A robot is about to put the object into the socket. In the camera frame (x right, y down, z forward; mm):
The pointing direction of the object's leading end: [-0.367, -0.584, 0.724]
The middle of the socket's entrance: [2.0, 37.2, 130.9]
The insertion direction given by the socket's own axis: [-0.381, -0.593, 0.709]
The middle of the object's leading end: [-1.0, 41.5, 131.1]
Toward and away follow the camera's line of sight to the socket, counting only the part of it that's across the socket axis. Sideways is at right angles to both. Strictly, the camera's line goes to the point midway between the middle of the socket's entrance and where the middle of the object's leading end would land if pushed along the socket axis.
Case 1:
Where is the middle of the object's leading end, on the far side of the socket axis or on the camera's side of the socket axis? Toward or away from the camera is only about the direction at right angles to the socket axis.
Far side

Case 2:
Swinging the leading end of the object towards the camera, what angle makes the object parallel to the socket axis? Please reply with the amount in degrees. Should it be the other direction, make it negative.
1

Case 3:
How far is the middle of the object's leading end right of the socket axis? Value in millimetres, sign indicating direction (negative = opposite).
-4.5

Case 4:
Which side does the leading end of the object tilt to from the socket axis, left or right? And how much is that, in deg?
Right, 1 deg
